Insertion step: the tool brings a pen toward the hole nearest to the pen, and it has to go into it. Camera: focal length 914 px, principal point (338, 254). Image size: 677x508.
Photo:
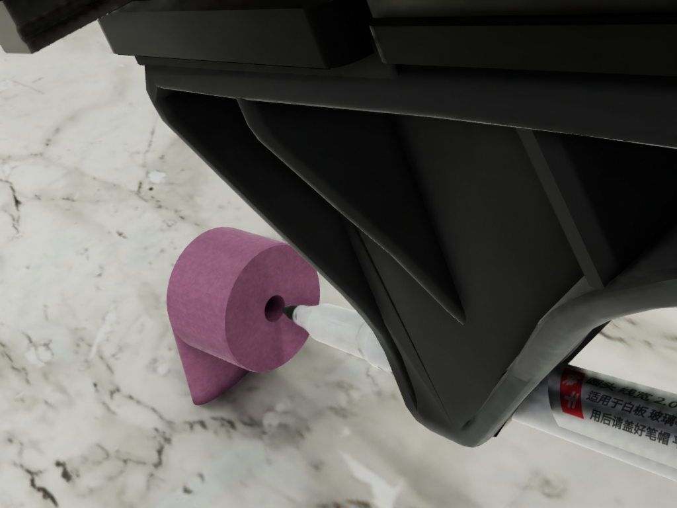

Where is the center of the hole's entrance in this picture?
(274, 308)
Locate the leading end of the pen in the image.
(284, 309)
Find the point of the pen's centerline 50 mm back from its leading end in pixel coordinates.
(429, 356)
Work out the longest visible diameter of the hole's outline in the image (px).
28 px
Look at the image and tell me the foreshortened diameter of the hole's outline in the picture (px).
19 px
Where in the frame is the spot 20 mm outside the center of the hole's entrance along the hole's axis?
(340, 331)
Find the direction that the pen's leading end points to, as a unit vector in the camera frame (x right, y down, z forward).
[-0.57, -0.12, 0.82]
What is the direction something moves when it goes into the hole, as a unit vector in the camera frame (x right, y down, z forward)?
[-0.73, -0.21, 0.65]
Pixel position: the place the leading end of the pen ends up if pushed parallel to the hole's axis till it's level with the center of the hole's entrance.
(275, 306)
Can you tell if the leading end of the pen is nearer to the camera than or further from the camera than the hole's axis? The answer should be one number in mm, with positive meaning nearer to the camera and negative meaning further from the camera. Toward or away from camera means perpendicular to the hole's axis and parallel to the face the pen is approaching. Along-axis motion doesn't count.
0
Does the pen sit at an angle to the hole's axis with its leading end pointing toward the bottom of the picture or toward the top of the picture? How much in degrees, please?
down, 1°
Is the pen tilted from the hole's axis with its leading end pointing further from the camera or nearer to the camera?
further
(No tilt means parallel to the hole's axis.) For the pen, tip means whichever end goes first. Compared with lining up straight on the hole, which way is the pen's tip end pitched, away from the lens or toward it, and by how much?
Away from the lens, 14°
